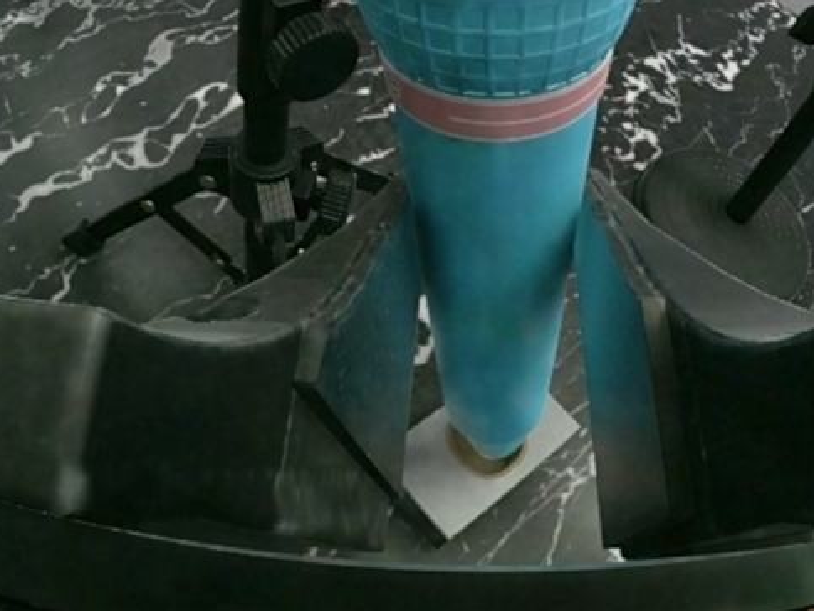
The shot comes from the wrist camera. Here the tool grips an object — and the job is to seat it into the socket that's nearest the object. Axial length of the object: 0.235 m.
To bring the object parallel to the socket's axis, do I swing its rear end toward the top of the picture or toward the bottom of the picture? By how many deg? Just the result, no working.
Down, 1°
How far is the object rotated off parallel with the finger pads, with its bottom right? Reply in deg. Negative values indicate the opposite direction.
-1
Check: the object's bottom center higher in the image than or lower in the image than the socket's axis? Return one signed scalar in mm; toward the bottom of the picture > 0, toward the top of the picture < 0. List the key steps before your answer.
Bottom at [495, 438], socket at [487, 439]
Gap along the axis ≈ 10.0 mm
Pushed straight in, it lands at [488, 447]
Its miss has a component of 7.2 px toward the bottom of the picture
Scale that way ≈ 2.46 px/mm
Offset = 7.2 / 2.46 = 2.9 mm
So: 2.9
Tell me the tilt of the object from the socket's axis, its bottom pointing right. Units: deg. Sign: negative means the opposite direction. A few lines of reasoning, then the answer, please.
Bottom at [495, 438]
50 mm back along its center line: [495, 380]
If it were straight, that would be at [540, 384]
The difference has a component of 43.2 px left
At about 3.22 px/mm, that's 43.2 / 3.22 = 13.4 mm
Its rear end leans asin(13.4 / 50) = 16° that way, so its bottom points right
So: 16
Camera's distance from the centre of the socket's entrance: 26.2 cm
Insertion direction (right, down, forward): [-0.27, 0.66, 0.70]
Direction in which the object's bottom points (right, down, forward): [-0.01, 0.69, 0.72]
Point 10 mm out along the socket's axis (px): [494, 431]
